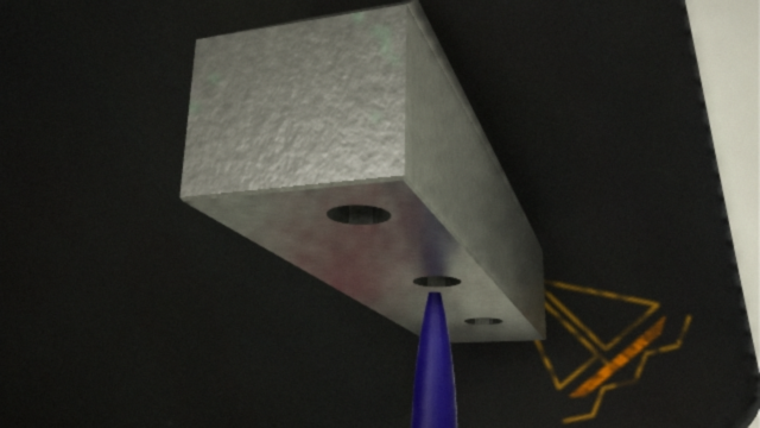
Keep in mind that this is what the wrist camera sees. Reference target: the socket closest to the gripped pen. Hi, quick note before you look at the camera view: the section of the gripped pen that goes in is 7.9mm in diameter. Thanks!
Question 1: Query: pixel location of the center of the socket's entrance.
(437, 281)
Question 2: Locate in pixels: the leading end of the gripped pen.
(434, 292)
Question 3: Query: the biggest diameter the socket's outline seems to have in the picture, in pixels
48
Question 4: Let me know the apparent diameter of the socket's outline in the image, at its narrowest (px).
11
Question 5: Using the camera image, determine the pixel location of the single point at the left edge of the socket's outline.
(412, 281)
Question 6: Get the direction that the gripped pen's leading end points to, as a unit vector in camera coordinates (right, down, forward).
[0.02, -0.99, 0.17]
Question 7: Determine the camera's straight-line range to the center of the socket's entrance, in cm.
16.2 cm
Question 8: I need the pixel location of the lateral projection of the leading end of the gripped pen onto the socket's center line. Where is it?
(437, 288)
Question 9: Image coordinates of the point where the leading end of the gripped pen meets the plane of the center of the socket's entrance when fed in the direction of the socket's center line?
(434, 285)
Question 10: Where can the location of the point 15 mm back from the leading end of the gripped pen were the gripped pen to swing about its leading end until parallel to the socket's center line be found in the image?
(434, 366)
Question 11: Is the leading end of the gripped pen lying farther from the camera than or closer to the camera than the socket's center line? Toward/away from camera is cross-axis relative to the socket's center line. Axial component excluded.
farther
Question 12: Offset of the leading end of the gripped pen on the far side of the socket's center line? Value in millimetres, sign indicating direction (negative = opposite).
3.6
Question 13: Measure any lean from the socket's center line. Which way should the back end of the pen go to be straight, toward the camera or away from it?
Toward the camera, by 8°.
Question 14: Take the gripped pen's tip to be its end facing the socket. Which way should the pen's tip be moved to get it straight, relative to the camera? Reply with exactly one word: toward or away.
away
